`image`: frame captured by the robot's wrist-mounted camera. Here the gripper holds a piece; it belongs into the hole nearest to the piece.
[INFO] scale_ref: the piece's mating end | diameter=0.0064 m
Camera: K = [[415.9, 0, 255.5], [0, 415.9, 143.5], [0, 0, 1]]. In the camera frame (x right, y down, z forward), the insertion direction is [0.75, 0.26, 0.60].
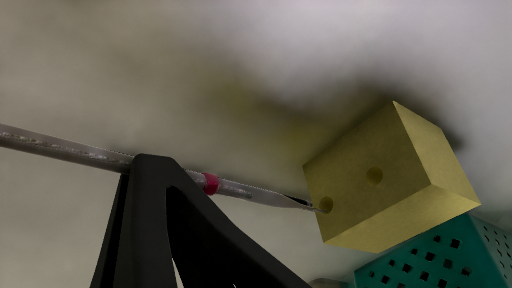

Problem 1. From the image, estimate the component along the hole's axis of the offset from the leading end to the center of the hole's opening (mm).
3.7
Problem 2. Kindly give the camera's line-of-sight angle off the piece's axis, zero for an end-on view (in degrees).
40
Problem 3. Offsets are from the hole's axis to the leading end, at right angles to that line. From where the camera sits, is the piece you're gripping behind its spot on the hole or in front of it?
In front
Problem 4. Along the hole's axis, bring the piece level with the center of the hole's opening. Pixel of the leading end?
(332, 213)
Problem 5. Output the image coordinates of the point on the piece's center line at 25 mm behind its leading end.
(291, 203)
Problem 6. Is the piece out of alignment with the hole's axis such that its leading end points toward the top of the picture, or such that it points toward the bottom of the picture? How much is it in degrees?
1° up
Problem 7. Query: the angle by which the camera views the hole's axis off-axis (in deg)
41
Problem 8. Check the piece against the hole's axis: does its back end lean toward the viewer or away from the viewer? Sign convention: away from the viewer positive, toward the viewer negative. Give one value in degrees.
-1
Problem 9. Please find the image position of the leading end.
(327, 212)
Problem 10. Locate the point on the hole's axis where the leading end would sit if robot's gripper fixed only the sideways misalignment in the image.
(321, 203)
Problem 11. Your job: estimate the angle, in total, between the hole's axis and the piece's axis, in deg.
1
